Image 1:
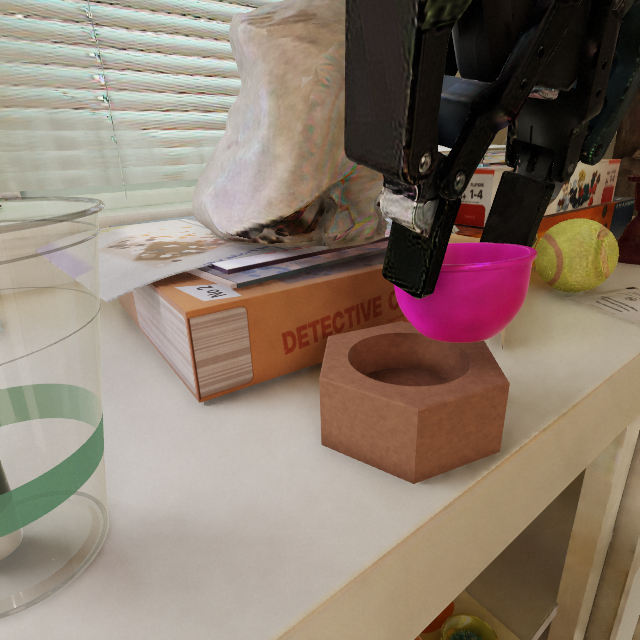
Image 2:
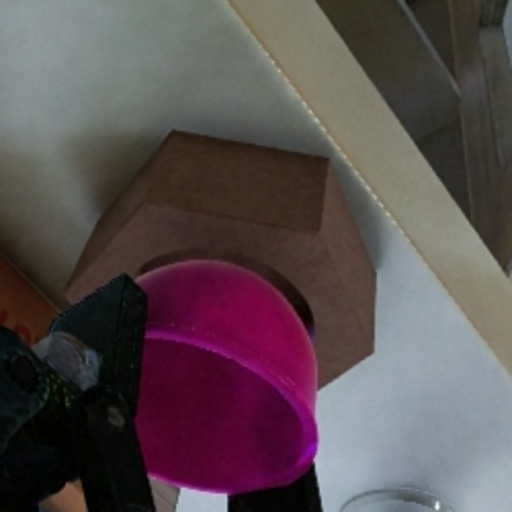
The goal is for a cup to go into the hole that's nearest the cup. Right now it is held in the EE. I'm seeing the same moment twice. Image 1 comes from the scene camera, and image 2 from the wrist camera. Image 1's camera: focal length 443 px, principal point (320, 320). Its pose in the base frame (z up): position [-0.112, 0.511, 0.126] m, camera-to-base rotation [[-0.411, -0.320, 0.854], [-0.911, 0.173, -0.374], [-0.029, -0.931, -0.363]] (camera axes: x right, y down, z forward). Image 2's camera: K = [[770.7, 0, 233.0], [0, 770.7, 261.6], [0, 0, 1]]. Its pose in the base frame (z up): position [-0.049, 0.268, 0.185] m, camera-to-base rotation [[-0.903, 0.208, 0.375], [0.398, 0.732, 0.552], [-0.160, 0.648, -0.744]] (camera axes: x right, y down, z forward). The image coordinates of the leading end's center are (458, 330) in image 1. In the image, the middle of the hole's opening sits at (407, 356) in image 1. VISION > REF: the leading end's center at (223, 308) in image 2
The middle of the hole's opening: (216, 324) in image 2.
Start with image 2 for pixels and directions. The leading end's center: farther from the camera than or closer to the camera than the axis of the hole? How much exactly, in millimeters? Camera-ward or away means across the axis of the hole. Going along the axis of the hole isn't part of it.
21.2 mm closer
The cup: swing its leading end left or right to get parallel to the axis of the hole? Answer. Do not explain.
left
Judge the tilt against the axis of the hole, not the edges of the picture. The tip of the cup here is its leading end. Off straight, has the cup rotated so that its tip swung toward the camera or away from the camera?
Toward the camera
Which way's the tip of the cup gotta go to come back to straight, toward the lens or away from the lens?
Away
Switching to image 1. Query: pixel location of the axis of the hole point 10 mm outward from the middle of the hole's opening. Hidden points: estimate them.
(408, 336)
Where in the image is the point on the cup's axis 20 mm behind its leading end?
(458, 286)
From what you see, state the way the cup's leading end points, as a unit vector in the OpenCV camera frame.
[0.08, 0.96, 0.28]
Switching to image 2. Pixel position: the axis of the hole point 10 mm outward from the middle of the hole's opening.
(209, 350)
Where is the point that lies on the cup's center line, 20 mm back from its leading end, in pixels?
(201, 370)
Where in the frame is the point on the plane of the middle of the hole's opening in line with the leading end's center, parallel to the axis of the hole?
(232, 271)
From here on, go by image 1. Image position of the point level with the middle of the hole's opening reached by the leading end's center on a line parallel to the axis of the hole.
(455, 359)
